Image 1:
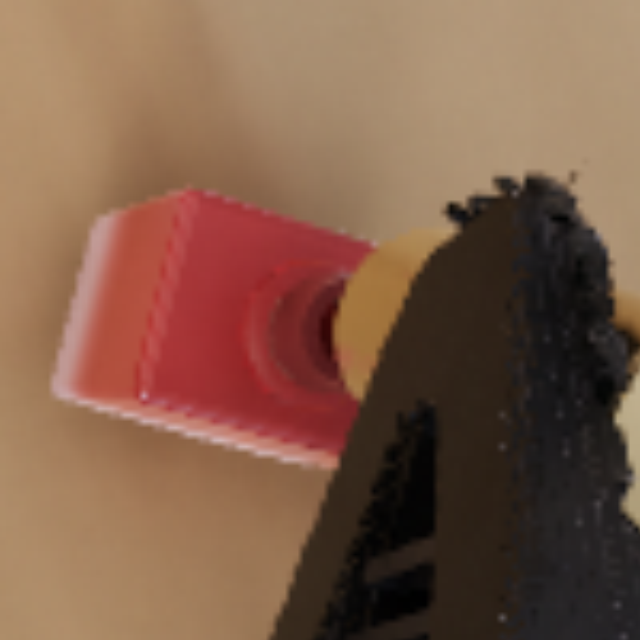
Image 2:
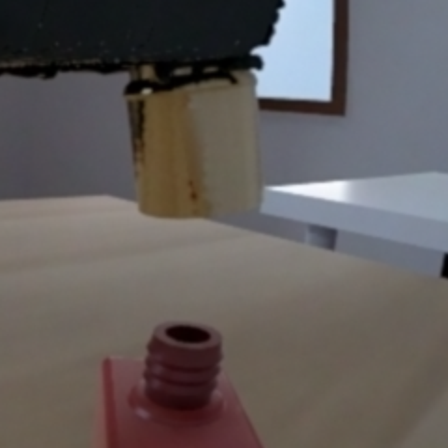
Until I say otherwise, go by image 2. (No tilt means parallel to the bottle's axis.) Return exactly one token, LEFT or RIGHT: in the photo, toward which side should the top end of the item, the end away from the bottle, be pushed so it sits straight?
RIGHT
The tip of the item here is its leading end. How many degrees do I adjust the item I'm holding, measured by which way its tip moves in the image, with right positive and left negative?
-10°
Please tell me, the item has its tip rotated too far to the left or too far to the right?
Too far to the right.
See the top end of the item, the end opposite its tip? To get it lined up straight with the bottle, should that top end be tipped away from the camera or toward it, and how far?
Away from the camera, 4 degrees.
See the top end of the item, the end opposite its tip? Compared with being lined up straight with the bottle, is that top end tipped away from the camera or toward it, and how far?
Toward the camera, 4 degrees.
